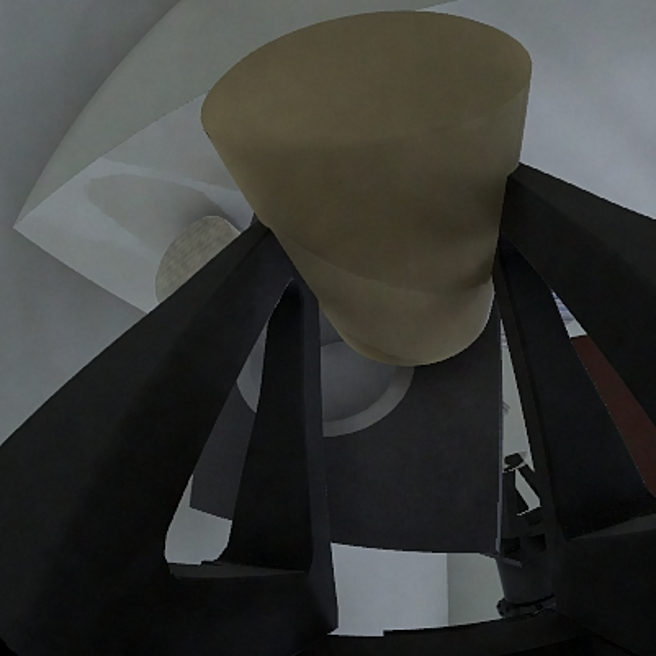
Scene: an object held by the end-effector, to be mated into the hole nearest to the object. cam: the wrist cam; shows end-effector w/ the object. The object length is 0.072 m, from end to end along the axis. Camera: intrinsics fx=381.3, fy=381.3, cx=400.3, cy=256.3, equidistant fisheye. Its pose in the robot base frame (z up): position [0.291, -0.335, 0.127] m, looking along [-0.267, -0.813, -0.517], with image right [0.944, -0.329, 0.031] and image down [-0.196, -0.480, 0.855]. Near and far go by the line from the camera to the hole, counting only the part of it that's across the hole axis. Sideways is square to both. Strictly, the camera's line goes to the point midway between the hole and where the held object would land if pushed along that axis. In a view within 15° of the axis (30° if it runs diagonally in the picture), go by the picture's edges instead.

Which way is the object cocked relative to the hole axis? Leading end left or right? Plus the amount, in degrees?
0 deg
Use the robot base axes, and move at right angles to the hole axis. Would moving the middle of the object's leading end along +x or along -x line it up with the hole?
-x
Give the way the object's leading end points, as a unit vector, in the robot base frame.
[-0.22, -0.97, 0.03]
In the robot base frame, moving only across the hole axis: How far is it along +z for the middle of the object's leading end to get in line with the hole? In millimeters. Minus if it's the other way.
11.8
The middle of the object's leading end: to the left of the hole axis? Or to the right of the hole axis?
Right
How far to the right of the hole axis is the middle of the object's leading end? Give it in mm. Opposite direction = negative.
29.9
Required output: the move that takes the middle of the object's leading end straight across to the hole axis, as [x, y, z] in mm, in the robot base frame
[-26.6, 6.7, 11.8]
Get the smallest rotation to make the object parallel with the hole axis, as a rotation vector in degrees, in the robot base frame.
[2, 0, -1]
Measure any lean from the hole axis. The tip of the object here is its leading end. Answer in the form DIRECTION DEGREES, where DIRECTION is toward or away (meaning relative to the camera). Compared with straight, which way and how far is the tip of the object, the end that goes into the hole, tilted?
toward 2
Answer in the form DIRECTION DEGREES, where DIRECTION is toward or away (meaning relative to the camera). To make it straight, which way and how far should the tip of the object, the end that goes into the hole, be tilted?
away 2
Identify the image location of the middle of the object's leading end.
[411, 306]
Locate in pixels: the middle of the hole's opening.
[319, 361]
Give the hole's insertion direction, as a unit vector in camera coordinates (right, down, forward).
[0.09, 0.51, 0.85]
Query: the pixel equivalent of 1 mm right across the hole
3.4
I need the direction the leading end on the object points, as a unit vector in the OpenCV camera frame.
[0.11, 0.53, 0.84]
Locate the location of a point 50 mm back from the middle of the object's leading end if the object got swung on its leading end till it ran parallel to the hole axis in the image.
[390, 180]
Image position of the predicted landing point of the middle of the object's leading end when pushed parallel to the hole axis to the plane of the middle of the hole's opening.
[412, 318]
